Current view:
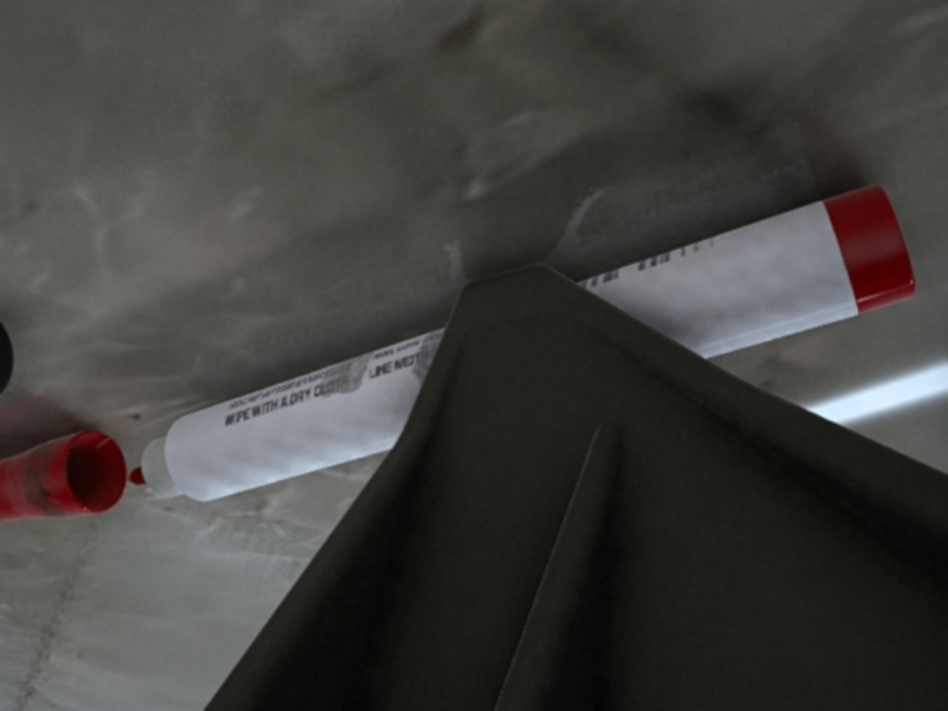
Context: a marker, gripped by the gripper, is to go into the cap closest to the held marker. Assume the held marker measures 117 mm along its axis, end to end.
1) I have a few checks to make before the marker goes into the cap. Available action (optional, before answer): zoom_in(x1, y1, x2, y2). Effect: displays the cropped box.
zoom_in(0, 300, 290, 590)
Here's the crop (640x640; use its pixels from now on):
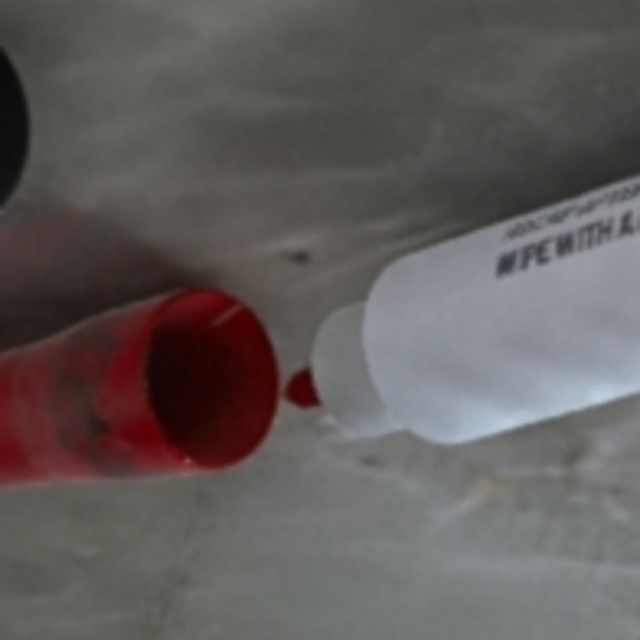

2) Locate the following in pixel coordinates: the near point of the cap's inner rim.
(146,390)

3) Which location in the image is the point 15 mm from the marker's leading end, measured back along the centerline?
(436,348)

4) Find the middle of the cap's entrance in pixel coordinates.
(213,377)

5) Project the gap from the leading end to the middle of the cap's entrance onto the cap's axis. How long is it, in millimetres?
6.9 mm

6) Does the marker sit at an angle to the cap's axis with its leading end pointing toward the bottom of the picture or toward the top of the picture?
Down

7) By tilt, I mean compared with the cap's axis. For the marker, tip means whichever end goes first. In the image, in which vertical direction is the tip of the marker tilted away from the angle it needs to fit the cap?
Down

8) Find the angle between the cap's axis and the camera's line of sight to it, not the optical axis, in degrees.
45

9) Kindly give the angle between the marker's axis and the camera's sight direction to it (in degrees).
43

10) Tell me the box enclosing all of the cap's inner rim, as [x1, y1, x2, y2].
[145, 295, 276, 461]

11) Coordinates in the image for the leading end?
(285,395)

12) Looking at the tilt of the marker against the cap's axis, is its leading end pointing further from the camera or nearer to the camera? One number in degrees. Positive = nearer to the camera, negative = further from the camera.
-4

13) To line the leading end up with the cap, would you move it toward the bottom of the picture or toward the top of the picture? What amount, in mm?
2.5 mm up

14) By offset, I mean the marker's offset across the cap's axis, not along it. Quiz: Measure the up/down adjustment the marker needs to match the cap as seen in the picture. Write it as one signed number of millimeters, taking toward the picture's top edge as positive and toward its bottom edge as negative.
+2.5 mm
